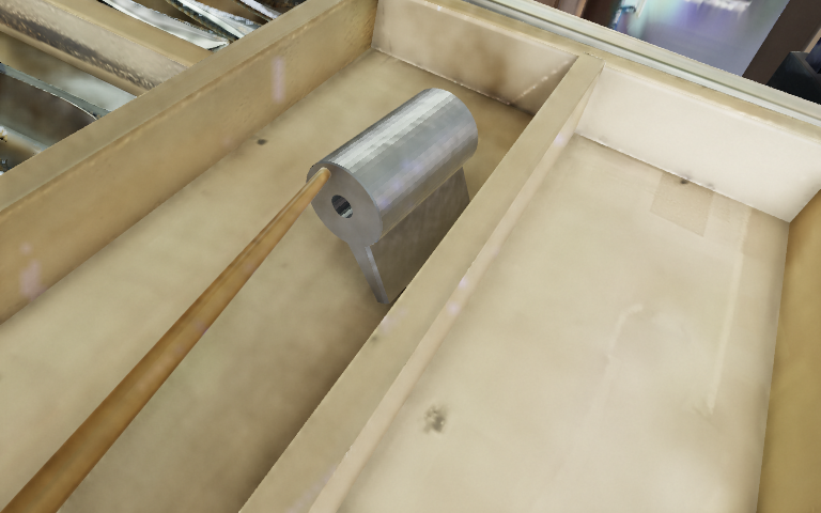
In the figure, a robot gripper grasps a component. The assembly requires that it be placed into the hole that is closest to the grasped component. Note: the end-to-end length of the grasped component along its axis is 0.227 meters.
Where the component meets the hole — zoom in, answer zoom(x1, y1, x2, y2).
zoom(230, 100, 380, 250)
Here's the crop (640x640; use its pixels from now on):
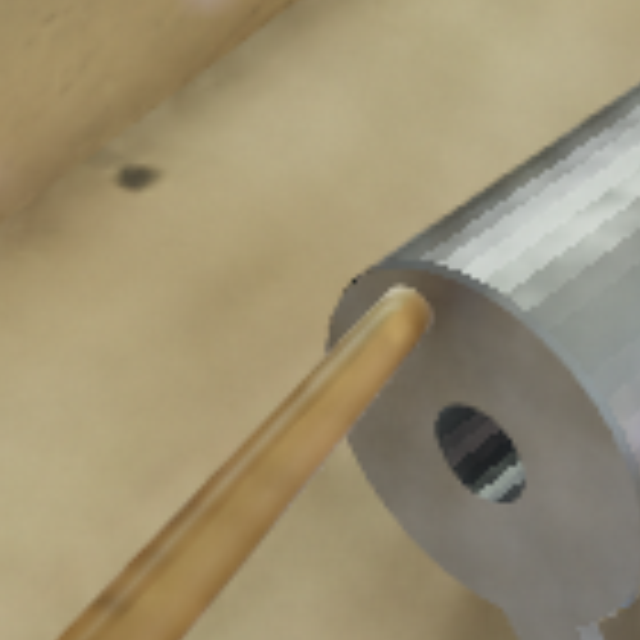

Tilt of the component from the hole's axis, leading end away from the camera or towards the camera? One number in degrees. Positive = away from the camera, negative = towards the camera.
2.1

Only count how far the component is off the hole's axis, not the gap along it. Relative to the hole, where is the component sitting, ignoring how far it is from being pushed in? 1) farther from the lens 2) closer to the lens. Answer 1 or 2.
2

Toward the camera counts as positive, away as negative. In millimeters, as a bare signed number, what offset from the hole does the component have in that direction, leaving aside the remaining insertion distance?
5

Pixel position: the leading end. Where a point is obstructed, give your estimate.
(411, 308)

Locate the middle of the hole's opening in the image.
(479, 454)

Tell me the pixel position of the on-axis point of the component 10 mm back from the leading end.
(316, 416)

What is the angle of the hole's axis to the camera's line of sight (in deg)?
56.5

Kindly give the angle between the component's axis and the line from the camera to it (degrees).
53.9

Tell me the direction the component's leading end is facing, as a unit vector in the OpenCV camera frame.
[0.45, -0.69, 0.57]

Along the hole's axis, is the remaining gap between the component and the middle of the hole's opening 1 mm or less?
Yes

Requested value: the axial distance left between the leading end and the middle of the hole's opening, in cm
0.1

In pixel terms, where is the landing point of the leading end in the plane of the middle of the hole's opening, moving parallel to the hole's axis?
(421, 300)
